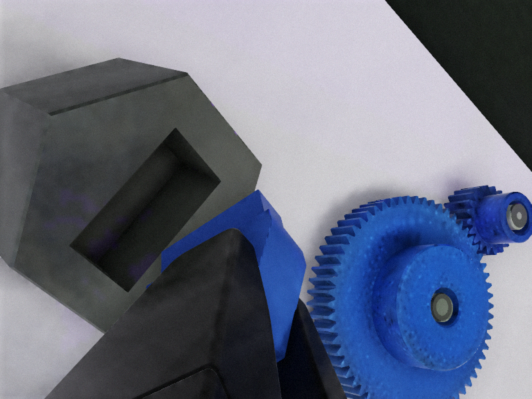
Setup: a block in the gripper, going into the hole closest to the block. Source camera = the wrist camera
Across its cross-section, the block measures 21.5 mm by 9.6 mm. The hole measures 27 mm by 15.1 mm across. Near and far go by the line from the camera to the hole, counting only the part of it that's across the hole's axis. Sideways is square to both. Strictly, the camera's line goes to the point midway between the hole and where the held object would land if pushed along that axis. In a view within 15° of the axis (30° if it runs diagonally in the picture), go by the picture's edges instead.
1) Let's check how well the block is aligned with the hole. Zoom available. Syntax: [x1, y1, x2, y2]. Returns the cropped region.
[20, 50, 330, 360]
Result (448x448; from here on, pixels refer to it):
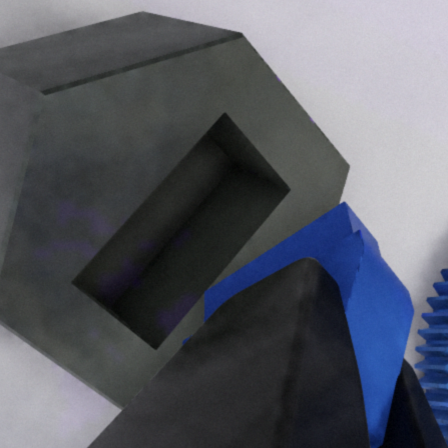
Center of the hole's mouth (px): x=189, y=232
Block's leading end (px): x=291, y=267
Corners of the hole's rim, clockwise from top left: x=224, y=111, x=293, y=188, x=155, y=350, x=70, y=282
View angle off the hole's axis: 32°
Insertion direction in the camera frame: [-0.59, -0.26, 0.76]
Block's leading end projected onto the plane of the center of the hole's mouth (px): x=207, y=220
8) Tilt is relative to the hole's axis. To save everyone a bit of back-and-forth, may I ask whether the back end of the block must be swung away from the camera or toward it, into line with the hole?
Away
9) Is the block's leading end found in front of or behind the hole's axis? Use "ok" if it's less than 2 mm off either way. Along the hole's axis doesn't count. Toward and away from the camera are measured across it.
ok
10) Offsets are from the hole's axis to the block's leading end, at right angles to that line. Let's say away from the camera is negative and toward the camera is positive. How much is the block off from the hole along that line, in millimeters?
-1.2 mm
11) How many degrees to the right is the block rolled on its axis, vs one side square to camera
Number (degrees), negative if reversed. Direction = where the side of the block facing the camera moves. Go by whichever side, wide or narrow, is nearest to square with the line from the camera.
-31
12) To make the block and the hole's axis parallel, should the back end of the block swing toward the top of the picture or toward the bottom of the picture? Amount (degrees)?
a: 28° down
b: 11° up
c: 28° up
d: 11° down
c
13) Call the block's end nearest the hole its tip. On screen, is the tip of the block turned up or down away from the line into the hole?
up
